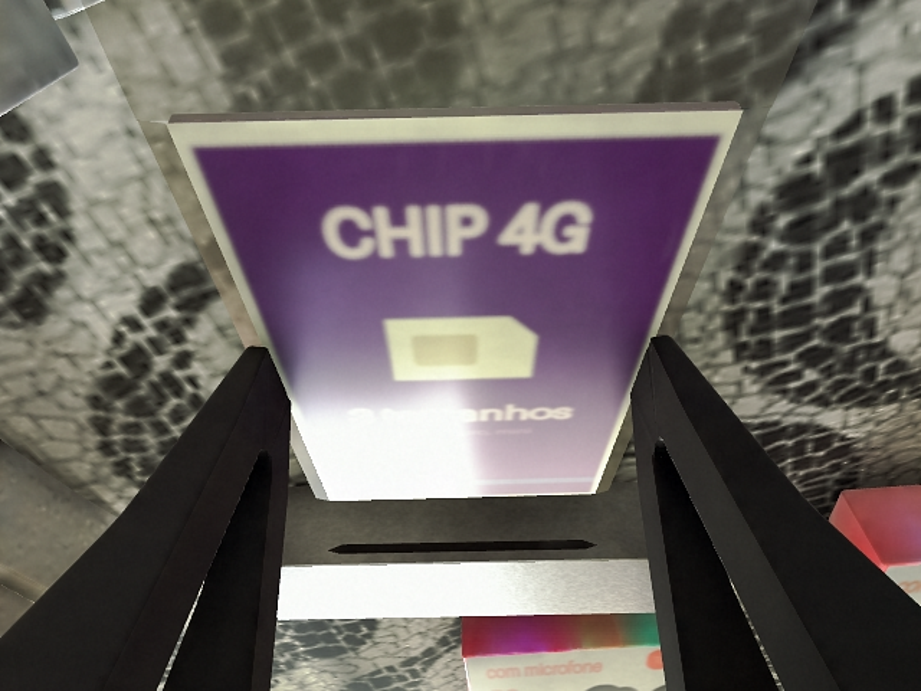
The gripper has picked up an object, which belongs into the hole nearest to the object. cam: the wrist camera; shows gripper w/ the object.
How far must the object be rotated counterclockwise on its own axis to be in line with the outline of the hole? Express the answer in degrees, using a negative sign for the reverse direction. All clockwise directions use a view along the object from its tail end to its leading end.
-1
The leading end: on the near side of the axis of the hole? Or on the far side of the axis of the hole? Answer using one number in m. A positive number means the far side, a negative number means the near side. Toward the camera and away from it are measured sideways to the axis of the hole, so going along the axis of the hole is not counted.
-0.0003
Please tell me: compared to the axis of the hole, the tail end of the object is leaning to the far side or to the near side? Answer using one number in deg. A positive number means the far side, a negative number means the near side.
-14
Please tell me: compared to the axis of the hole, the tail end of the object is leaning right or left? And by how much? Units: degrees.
0°
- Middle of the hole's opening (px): (462, 546)
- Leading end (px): (462, 493)
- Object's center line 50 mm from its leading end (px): (459, 357)
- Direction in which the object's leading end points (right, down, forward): [0.01, 0.60, 0.80]
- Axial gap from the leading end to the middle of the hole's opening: 0.0203 m
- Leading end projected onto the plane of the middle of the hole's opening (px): (463, 548)
